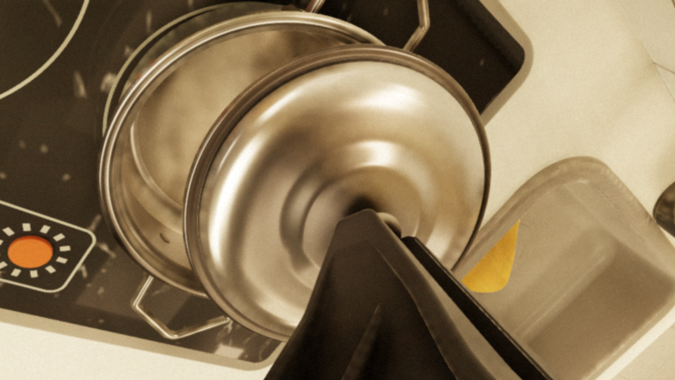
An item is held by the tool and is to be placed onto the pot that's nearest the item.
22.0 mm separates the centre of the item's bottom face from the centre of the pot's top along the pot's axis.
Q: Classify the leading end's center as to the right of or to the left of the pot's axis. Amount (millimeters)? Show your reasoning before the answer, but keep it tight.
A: Leading end at (352, 210), pot at (283, 180)
Gap along the axis ≈ 22.0 mm
Pushed straight on, it lands at (325, 169)
Its miss has a component of 42.0 px to the right
Scale that way ≈ 3.28 px/mm
Offset = 42.0 / 3.28 = 12.8 mm
So: Right, 12.8 mm
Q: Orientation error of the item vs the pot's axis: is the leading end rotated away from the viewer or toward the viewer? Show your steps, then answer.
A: If it were straight, the item would be seen about 43° from end-on
It's seen about 33° from end-on
Its tail end leans 43 - 33 = 10° toward the viewer, so its leading end points away from the viewer
So: Away
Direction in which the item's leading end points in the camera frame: [-0.41, -0.44, 0.80]
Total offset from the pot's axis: 13.6 mm
